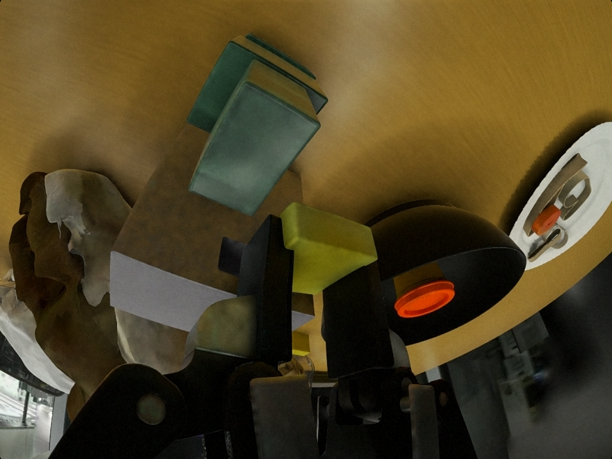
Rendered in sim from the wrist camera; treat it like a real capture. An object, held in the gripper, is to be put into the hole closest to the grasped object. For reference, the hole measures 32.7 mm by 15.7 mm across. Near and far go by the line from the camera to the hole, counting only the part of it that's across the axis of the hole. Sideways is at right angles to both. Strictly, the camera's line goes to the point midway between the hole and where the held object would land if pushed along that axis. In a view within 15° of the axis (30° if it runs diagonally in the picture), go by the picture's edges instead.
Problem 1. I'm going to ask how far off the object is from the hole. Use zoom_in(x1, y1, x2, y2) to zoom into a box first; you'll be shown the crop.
zoom_in(170, 160, 370, 360)
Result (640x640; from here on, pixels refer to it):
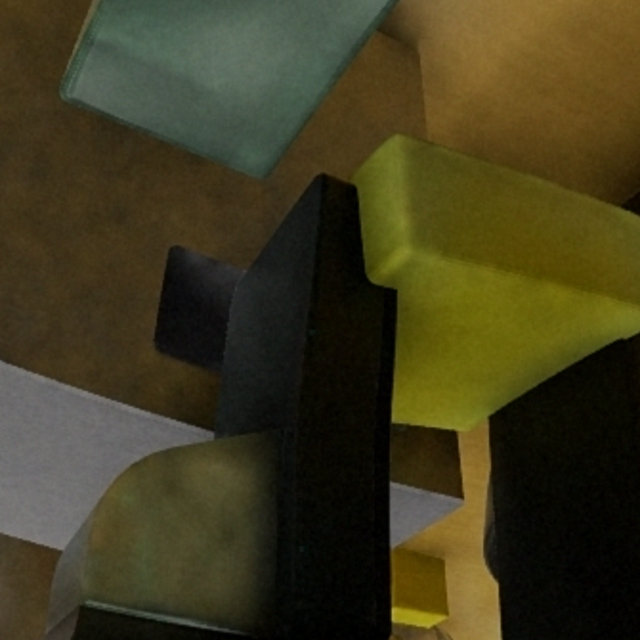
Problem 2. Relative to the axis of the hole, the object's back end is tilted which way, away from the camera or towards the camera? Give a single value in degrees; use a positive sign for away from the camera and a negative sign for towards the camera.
-8.5
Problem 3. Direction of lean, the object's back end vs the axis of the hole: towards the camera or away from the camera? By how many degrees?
Towards, 8.5 degrees
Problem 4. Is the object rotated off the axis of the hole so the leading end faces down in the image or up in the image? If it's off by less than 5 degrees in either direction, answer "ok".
ok
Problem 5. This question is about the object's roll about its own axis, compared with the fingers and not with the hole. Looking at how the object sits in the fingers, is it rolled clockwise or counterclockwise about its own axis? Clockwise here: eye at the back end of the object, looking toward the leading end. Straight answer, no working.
Counterclockwise
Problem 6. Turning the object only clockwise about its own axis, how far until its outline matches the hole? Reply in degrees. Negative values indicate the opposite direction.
7.2
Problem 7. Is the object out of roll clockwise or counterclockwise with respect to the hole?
Counterclockwise
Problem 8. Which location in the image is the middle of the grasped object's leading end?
(357, 373)
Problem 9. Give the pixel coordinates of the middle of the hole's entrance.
(290, 339)
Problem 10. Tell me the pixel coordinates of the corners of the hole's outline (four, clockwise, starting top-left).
(170, 239), (403, 328), (409, 433), (151, 350)
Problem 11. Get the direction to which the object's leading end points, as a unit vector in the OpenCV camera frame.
[-0.54, 0.50, 0.67]
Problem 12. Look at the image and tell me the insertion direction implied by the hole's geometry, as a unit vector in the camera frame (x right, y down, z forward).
[-0.58, 0.59, 0.56]
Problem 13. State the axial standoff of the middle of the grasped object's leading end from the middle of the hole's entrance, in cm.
0.48 cm
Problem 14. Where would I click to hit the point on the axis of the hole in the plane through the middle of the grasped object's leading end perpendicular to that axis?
(310, 317)
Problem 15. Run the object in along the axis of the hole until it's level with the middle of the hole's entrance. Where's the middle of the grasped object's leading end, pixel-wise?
(335, 392)
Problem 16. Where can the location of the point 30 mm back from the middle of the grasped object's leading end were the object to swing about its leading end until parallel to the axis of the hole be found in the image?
(531, 211)
